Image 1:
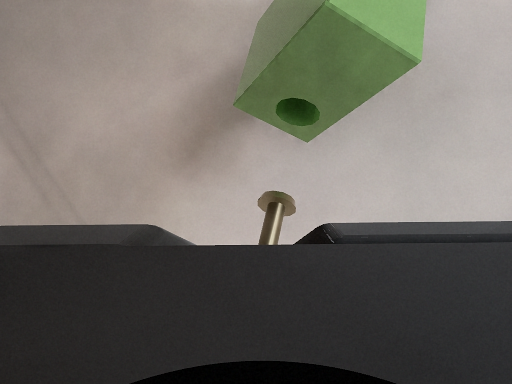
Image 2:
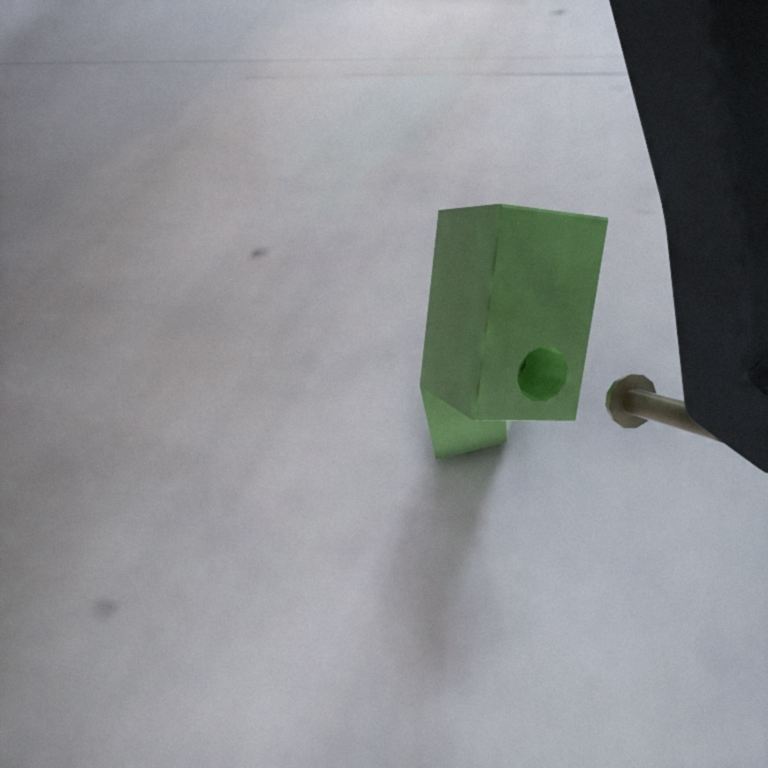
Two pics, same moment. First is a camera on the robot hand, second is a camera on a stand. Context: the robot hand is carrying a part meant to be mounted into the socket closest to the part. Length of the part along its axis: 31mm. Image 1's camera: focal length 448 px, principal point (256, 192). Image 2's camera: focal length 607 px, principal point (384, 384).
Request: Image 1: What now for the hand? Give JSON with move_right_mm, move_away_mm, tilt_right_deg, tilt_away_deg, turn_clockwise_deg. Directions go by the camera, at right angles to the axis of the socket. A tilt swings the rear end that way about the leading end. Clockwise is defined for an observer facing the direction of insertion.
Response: {"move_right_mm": 0.0, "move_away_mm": 1.7, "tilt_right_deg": 0, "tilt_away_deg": 5, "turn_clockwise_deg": 0}
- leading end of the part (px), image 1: (278, 196)
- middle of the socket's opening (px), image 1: (297, 112)
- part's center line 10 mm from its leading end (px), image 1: (271, 230)
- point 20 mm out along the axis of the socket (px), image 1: (284, 171)
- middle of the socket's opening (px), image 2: (542, 374)
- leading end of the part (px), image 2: (622, 398)
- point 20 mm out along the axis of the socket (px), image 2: (596, 395)
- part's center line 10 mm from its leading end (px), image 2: (660, 408)
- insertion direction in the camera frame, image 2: [-0.30, -0.23, 0.93]
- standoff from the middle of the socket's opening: 29 mm
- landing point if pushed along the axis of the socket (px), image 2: (541, 368)
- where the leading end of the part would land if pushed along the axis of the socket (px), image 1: (298, 109)
